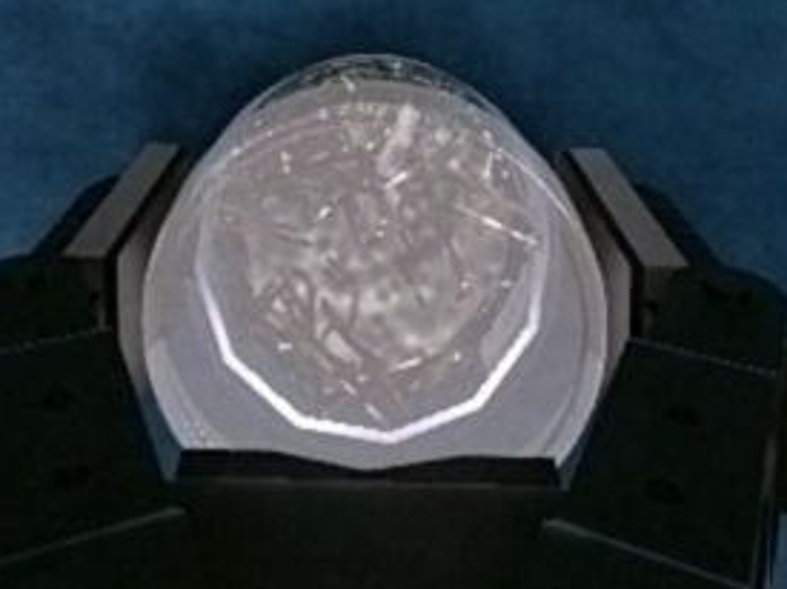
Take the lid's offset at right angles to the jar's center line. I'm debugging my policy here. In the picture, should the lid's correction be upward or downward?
Upward

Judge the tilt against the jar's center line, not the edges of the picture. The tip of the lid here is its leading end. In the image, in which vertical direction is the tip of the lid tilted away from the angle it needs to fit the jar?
Up
